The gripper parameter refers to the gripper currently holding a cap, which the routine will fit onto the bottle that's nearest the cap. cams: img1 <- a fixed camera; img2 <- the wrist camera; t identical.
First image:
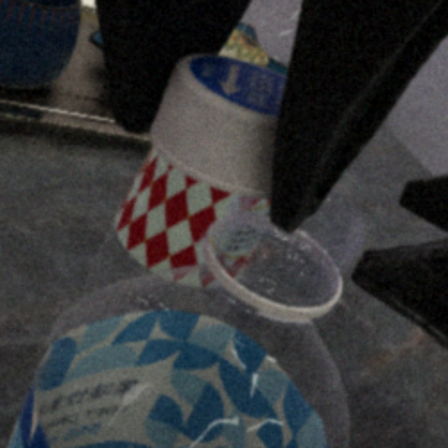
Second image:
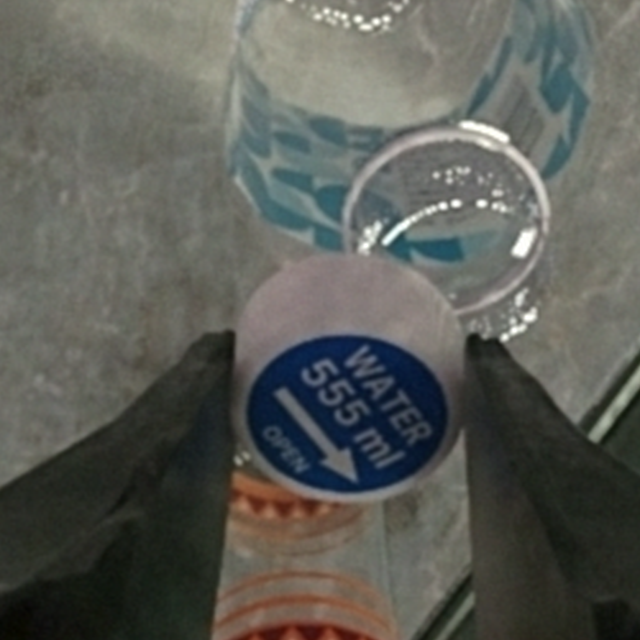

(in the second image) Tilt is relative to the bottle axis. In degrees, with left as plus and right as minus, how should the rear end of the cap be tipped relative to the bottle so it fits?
-5°
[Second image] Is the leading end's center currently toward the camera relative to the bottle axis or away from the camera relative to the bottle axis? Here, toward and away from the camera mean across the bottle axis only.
away
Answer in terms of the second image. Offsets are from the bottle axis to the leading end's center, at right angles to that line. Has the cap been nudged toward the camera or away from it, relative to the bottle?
Away from it
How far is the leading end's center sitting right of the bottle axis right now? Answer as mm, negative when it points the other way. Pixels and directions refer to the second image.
-17
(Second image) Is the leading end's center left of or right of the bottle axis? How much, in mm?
17 mm left
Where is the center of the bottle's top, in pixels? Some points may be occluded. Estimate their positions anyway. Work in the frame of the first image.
(309, 200)
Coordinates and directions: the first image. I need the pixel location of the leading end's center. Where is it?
(229, 155)
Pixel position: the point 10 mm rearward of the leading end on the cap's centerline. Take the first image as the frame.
(247, 109)
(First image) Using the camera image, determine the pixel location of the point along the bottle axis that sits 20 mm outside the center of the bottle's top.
(355, 115)
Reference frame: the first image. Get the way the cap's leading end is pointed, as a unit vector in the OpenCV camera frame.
[-0.40, 0.87, 0.29]
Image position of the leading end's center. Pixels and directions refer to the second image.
(349, 349)
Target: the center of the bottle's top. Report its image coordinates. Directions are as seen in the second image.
(462, 277)
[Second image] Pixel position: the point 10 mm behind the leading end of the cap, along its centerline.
(347, 394)
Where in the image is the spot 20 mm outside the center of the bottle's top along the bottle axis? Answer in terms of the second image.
(488, 364)
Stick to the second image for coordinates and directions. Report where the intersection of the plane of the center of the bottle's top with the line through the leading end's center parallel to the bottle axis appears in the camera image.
(348, 340)
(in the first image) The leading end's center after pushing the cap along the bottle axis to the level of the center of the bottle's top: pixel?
(224, 165)
